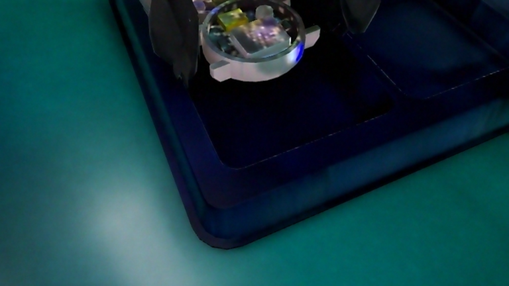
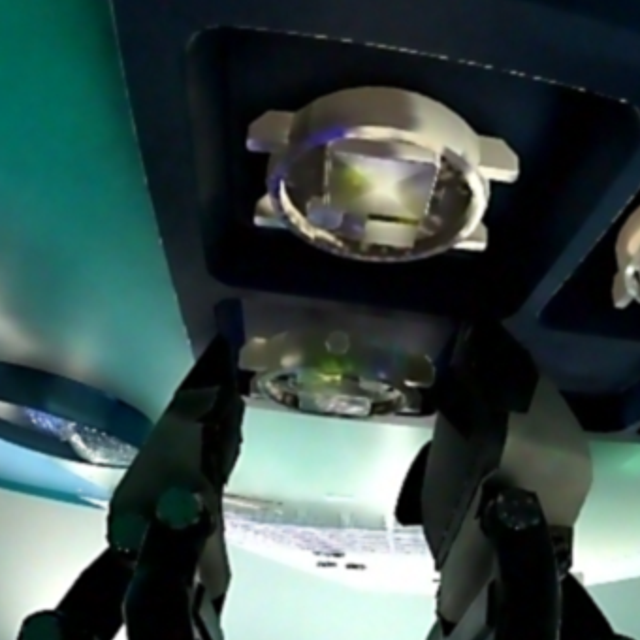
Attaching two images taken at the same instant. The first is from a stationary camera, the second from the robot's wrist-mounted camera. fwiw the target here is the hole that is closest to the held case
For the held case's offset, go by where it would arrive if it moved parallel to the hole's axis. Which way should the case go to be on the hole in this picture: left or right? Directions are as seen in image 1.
right

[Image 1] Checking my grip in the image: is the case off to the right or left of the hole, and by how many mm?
Left, 7.7 mm

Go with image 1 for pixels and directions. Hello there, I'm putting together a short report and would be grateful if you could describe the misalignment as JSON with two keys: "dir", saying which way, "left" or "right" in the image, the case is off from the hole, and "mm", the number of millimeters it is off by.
{"dir": "left", "mm": 7.7}

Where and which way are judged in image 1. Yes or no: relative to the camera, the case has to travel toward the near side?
Yes

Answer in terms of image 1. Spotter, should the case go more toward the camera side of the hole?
Yes

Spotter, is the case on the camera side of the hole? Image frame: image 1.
No

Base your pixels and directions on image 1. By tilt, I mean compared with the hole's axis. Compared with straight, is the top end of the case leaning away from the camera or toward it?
Toward

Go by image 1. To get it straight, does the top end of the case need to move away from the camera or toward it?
Away

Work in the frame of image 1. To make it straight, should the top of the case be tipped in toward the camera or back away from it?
It should be tipped 1.7 degrees back away from the camera.
